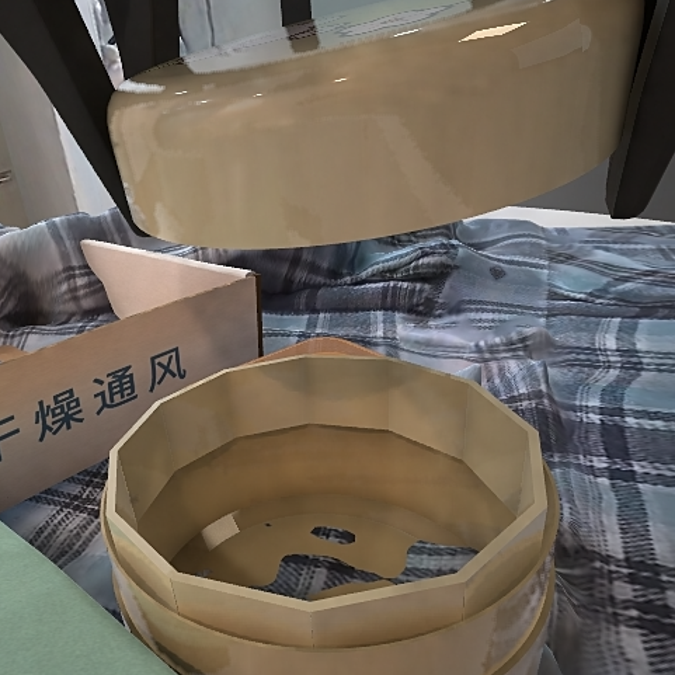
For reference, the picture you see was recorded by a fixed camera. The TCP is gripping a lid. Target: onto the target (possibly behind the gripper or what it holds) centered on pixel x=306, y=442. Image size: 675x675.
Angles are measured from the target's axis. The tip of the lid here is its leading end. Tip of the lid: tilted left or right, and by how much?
Right by 2°
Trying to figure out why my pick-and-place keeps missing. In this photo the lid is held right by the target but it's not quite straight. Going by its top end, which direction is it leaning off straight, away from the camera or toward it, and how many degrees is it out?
Toward the camera, 7°
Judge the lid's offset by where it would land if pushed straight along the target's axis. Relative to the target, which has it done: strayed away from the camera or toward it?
away
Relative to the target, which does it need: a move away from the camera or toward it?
toward
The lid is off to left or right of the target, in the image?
Right
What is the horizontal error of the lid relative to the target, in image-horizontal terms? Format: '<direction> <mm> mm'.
right 9.0 mm
